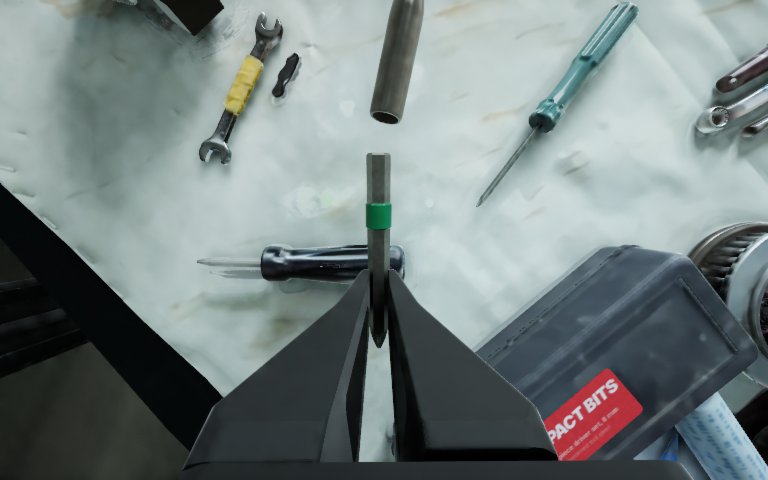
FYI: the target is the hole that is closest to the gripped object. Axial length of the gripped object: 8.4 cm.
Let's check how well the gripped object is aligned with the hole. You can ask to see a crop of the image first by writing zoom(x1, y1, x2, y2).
zoom(310, 100, 450, 240)
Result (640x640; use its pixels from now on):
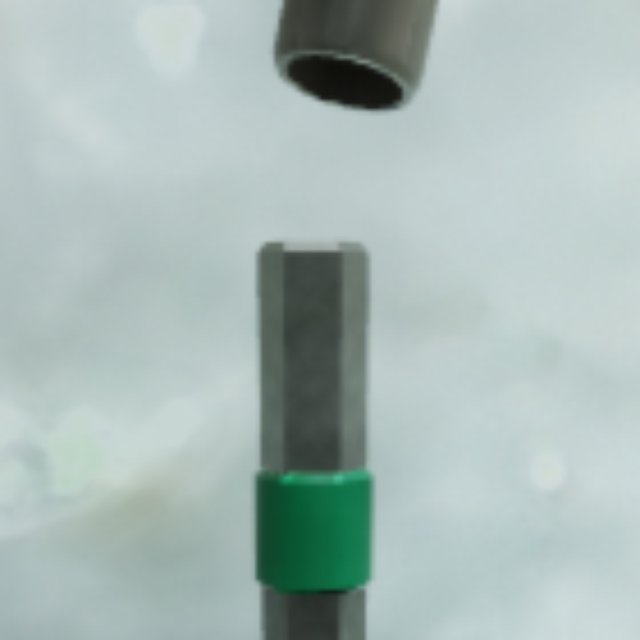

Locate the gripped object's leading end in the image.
(313, 242)

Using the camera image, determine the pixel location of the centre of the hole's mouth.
(344, 82)

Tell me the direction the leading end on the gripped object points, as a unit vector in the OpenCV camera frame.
[0.00, -0.97, -0.25]

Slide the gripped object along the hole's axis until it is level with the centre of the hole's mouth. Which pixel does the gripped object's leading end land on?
(346, 82)

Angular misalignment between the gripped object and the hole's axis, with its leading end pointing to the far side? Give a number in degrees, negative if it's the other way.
-10

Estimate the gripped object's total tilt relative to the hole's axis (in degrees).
16
